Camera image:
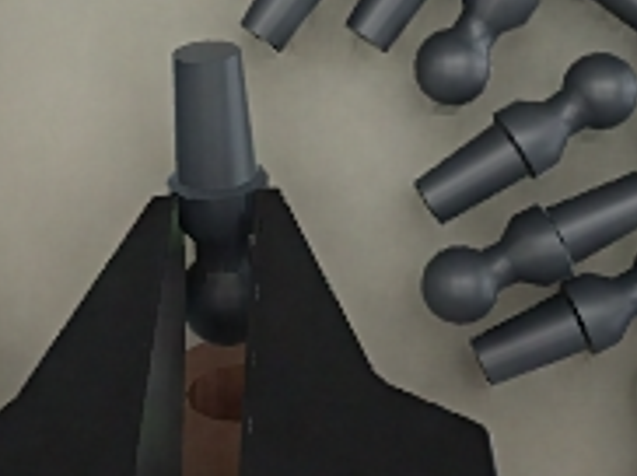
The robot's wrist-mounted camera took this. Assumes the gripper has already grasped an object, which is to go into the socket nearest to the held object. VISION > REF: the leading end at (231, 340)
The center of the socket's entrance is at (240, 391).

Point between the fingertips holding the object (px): (221, 199)
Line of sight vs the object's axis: 60 deg

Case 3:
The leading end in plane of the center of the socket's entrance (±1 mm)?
No
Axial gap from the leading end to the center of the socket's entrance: 4.6 mm

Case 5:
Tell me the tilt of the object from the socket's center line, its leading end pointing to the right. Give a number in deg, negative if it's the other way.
1
